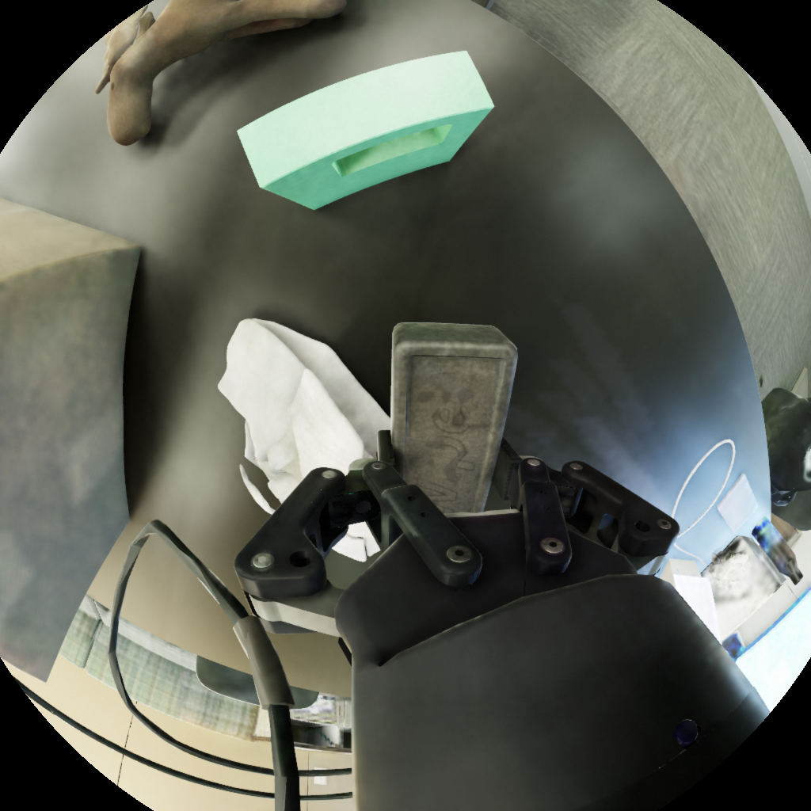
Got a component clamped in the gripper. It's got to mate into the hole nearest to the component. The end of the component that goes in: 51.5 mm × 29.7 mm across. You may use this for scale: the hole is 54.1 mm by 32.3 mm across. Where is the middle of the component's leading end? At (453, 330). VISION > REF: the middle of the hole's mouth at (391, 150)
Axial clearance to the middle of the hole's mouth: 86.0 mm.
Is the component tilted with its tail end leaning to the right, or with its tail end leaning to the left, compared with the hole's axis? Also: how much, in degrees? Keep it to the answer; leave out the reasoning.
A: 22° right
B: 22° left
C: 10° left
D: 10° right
B
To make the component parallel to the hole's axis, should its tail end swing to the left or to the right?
right
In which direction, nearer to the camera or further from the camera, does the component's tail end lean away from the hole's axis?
nearer
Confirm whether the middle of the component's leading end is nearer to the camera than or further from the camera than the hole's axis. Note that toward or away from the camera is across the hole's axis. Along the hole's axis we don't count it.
nearer
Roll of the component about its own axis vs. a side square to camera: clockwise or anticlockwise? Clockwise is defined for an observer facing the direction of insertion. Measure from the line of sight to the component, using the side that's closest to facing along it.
clockwise
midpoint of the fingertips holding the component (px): (438, 444)
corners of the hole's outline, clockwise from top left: (330, 163), (453, 123), (441, 143), (340, 177)
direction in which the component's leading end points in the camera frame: [0.03, -0.88, -0.48]
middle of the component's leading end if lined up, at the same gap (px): (454, 314)
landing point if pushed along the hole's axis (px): (379, 138)
